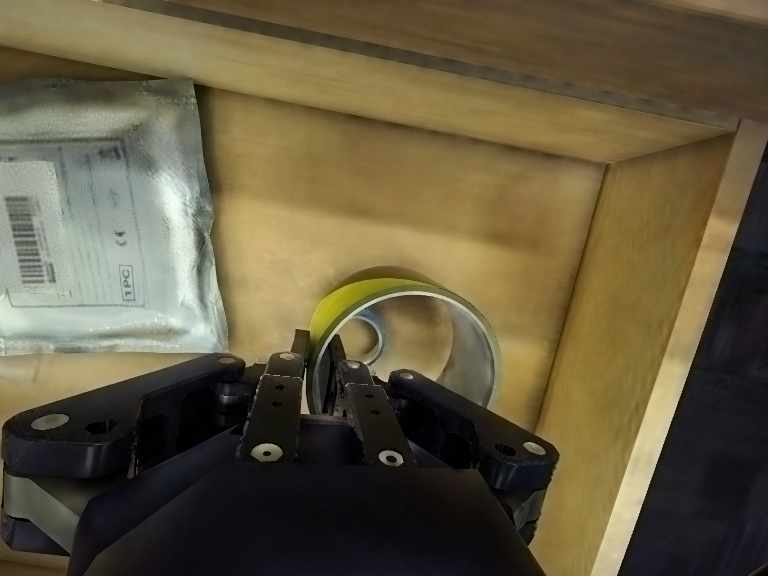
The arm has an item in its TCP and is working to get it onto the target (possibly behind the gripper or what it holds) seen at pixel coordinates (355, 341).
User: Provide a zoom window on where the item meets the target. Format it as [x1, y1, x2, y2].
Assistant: [310, 200, 570, 460]
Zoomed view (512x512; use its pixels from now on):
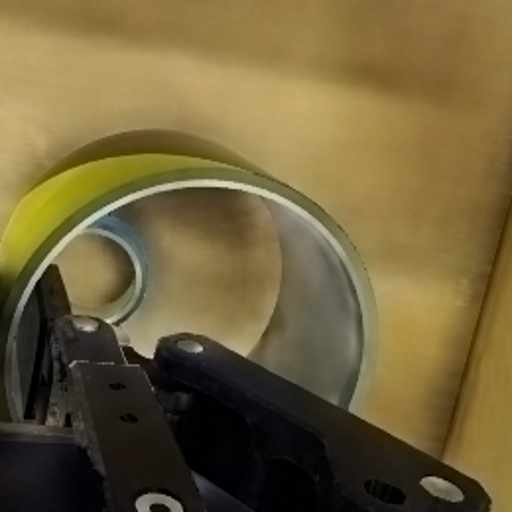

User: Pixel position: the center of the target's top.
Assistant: [89, 278]

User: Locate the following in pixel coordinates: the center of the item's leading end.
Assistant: [150, 279]

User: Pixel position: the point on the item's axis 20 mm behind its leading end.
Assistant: [164, 305]

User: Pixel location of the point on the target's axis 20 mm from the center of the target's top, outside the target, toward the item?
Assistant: [84, 302]

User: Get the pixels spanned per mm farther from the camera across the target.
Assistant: 3.2

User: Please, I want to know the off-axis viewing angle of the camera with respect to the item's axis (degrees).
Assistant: 23

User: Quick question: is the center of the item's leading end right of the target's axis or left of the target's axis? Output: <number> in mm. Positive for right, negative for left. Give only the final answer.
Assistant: +18

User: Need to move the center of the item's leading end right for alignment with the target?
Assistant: no

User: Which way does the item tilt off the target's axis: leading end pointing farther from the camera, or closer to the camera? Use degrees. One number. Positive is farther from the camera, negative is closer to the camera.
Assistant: 0

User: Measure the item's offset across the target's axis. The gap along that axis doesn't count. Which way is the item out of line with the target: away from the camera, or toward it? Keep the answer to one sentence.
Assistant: It is out of line toward the camera.

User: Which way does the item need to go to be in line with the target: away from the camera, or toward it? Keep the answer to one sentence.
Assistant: It needs to go away from the camera.

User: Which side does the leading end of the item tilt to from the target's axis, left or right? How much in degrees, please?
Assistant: 10° left

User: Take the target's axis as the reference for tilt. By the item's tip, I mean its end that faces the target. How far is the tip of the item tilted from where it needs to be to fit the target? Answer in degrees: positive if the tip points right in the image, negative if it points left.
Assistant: -10°
